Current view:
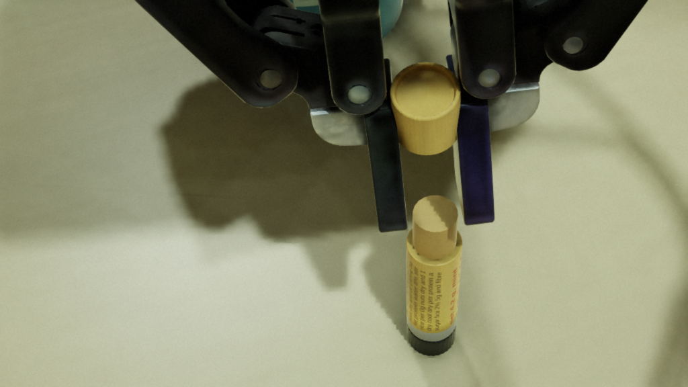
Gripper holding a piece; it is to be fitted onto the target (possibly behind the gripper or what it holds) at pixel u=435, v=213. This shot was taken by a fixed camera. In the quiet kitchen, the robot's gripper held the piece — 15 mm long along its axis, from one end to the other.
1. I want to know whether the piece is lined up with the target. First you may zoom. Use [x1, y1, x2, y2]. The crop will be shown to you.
[270, 0, 540, 270]
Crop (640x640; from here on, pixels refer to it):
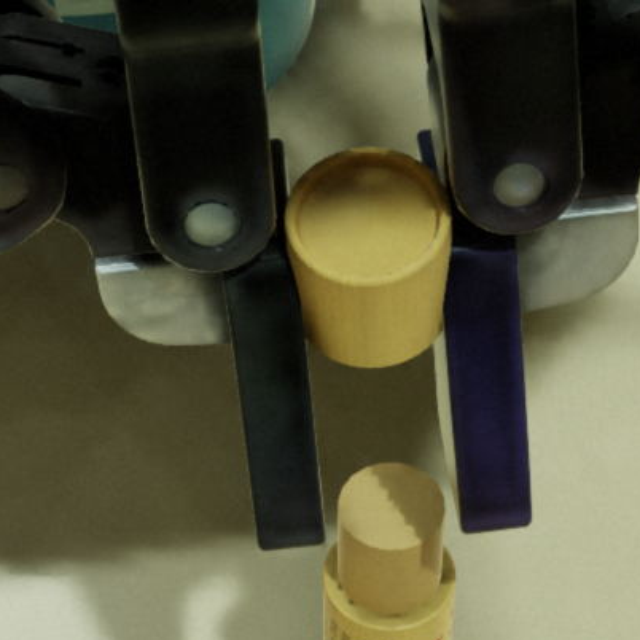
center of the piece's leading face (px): (372, 301)
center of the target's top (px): (391, 505)
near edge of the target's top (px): (390, 550)
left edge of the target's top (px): (337, 504)
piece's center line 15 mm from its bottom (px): (367, 215)
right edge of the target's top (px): (445, 507)
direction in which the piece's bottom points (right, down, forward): [0.10, 0.47, 0.87]
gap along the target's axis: 34 mm
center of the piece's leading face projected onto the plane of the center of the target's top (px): (367, 505)

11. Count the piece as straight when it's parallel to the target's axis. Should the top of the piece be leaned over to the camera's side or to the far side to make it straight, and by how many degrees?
To the far side, 8 degrees.

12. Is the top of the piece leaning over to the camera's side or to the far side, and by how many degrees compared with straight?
To the camera's side, 8 degrees.

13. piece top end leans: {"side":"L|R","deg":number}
{"side":"L","deg":2}

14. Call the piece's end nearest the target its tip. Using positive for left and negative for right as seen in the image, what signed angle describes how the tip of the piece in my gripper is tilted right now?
-2°
